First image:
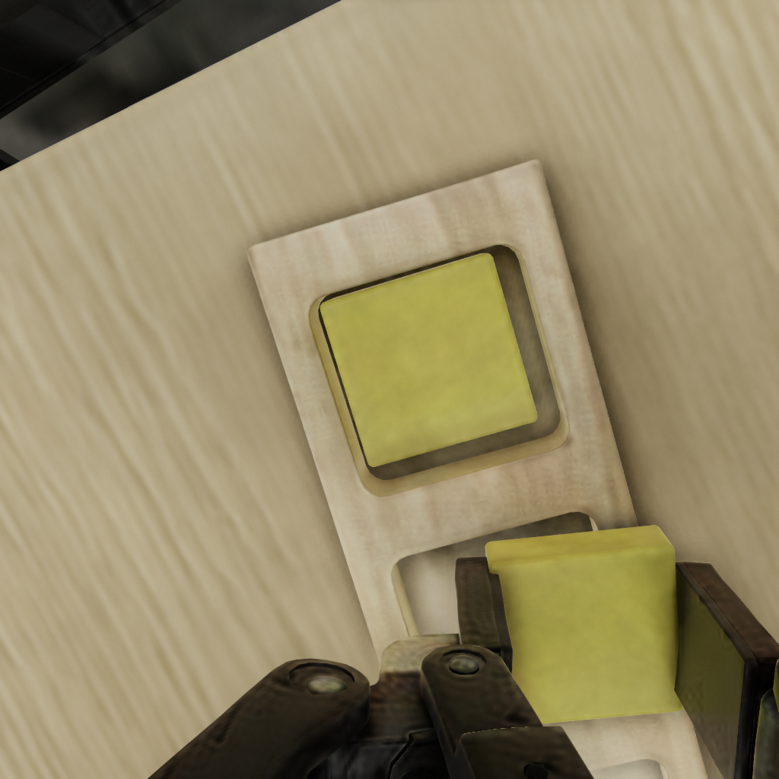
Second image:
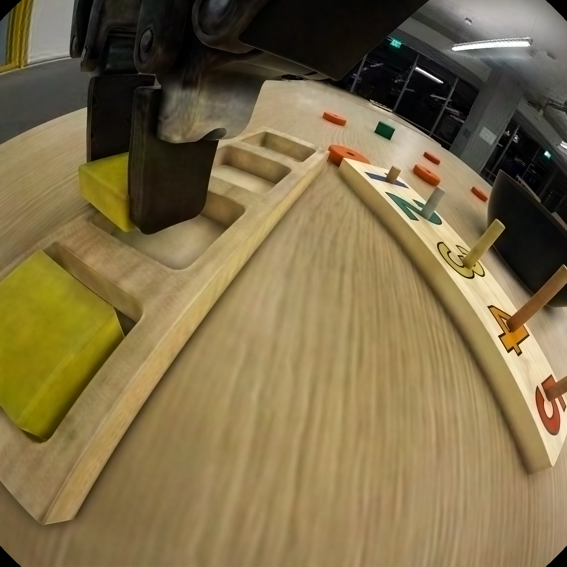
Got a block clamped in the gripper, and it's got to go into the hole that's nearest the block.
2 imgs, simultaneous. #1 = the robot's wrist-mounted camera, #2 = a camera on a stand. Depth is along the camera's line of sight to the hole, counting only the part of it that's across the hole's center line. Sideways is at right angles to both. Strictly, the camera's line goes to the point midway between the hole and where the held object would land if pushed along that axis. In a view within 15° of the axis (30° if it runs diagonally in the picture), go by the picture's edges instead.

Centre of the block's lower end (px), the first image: x=577, y=611
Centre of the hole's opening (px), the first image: x=516, y=629
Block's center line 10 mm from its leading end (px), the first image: x=587, y=637
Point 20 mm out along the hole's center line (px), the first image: x=526, y=679
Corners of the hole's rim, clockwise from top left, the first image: x=385, y=561, x=593, y=506, x=645, y=697, x=443, y=747
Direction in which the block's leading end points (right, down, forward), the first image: [0.02, -0.22, 0.98]
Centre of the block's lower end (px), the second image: x=140, y=196
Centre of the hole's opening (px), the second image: x=169, y=211
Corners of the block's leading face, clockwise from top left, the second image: x=79, y=195, x=151, y=171, x=205, y=200, x=125, y=234
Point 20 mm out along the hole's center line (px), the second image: x=172, y=151
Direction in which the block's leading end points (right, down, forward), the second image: [-0.29, 0.71, 0.65]
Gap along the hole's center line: 2 mm
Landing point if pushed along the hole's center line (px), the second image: x=140, y=201
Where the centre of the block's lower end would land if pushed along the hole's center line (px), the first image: x=575, y=607
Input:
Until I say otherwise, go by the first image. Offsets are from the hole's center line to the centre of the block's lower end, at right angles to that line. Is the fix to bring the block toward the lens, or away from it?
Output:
Away from the lens, 1 mm.
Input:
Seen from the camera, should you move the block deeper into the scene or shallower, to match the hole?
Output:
Deeper
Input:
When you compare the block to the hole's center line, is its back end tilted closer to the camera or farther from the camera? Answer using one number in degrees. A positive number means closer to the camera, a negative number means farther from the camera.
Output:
-4
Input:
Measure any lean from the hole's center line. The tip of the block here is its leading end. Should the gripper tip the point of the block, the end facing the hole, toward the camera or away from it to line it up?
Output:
Away from it
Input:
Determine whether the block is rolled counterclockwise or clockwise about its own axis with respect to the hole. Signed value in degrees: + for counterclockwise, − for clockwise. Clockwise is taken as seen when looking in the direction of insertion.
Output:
-10
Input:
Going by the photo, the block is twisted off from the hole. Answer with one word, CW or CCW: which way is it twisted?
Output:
CW
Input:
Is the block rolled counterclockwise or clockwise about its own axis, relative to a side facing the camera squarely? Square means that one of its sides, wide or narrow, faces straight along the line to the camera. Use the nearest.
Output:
Clockwise
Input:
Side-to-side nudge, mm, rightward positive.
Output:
-12 mm
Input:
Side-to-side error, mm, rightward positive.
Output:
12 mm
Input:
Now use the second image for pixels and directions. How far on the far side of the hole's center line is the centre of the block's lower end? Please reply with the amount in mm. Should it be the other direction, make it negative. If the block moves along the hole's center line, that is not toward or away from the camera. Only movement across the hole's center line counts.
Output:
7
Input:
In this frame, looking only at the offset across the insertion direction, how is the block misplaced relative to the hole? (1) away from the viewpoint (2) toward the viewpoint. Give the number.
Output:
1
